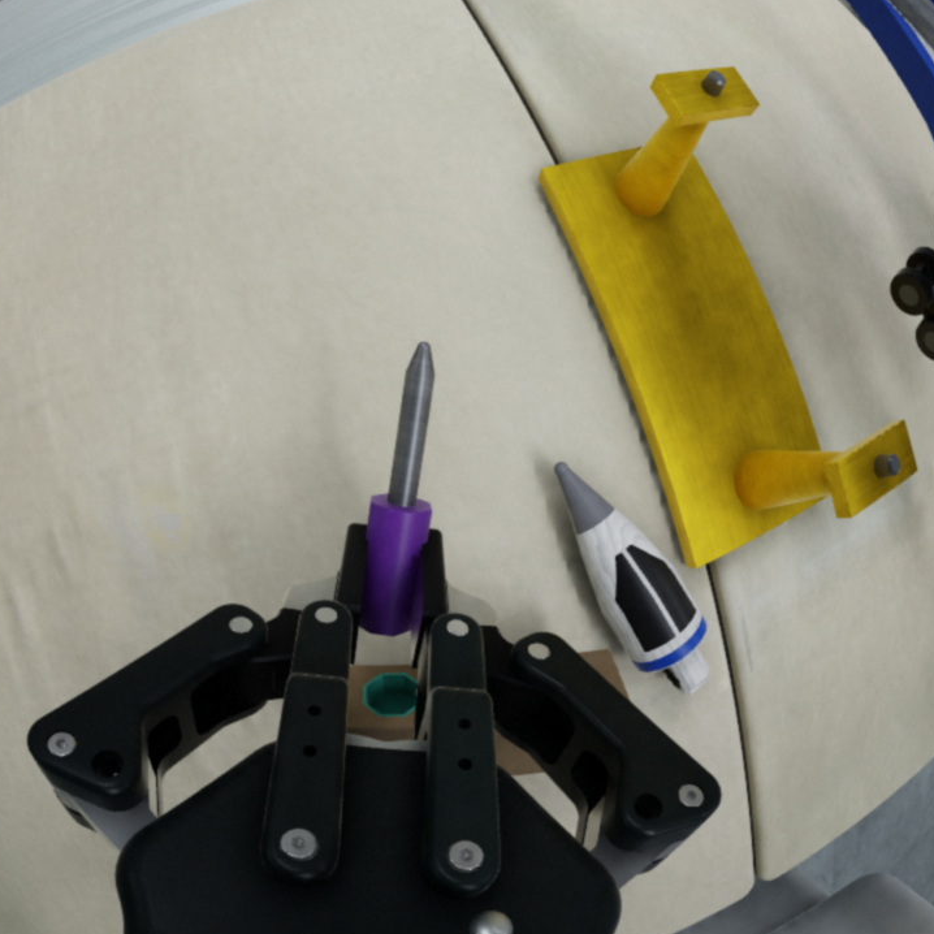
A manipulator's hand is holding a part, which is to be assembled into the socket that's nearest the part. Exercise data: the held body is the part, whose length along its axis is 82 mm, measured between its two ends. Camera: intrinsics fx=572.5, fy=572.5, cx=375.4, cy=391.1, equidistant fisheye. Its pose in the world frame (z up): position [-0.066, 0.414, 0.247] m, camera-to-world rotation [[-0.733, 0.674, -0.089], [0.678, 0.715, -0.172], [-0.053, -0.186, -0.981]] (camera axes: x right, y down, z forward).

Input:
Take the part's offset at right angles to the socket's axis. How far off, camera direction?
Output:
2.4 mm too close to the camera.
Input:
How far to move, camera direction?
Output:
2.4 mm away from the camera.
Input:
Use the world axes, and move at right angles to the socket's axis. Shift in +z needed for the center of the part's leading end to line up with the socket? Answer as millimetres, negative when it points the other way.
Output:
-2.2
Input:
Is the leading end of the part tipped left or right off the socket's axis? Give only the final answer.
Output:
left
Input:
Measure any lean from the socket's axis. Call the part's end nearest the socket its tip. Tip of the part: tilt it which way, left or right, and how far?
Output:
10.8° to the right
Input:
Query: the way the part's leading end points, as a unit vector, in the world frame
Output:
[0.76, 0.60, -0.26]
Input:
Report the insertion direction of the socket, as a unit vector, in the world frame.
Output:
[0.57, 0.65, -0.50]
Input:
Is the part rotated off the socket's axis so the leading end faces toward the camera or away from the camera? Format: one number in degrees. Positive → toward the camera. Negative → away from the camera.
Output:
13.9
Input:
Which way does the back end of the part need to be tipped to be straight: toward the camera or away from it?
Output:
The back end needs to be tipped toward the camera.
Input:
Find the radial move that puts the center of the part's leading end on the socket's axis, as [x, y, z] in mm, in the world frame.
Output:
[-2.2, 0.3, -2.2]
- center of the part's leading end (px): (382, 621)
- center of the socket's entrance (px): (392, 694)
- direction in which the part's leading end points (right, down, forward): [-0.13, 0.99, 0.09]
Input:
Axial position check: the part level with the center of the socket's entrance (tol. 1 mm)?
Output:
no
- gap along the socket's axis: 36.7 mm
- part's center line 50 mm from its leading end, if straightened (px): (374, 474)
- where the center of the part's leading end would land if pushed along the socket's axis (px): (387, 699)
